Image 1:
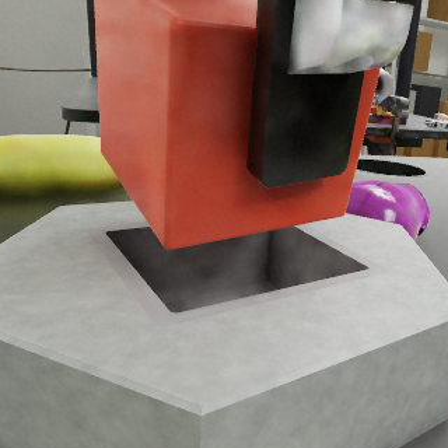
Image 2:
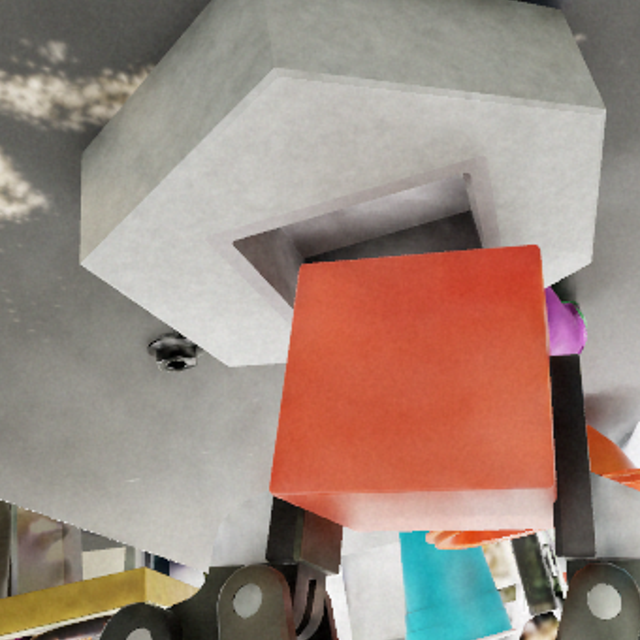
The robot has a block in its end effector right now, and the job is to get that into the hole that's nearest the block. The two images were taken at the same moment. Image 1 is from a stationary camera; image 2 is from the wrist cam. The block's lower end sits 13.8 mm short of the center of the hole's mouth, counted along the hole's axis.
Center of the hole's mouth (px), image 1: [236, 249]
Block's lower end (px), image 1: [224, 186]
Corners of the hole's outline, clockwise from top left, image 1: [104, 231], [271, 213], [371, 268], [172, 314]
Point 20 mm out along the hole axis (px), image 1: [238, 171]
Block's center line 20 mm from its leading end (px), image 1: [231, 112]
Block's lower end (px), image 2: [439, 307]
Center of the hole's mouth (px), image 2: [380, 265]
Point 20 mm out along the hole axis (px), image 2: [397, 343]
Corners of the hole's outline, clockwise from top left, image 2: [229, 241], [469, 171], [493, 282], [315, 333]
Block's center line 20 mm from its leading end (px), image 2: [437, 393]
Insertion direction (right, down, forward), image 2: [-0.24, -0.88, 0.42]
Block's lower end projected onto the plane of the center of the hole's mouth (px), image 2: [425, 254]
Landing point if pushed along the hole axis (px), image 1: [222, 236]
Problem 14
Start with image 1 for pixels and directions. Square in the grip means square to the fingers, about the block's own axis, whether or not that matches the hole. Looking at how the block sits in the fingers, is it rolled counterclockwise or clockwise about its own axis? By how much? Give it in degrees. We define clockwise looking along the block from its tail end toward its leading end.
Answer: 0°
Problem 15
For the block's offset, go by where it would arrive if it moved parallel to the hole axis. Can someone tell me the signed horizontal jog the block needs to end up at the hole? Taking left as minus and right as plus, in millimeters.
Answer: +3.5 mm
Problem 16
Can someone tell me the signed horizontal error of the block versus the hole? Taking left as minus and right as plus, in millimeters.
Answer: -3.5 mm
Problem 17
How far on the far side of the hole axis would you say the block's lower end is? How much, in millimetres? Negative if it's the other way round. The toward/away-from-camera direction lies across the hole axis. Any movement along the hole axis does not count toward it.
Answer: 10.0
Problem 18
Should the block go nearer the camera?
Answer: Yes
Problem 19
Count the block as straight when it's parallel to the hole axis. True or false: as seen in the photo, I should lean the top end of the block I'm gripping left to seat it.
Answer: True
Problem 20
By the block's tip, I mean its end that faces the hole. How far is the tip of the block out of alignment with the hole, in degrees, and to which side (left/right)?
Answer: 3 degrees, left
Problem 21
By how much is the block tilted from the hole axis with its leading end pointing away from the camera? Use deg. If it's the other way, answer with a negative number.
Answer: 14
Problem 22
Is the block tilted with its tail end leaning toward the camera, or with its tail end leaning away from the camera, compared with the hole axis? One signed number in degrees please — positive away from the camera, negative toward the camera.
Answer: -14
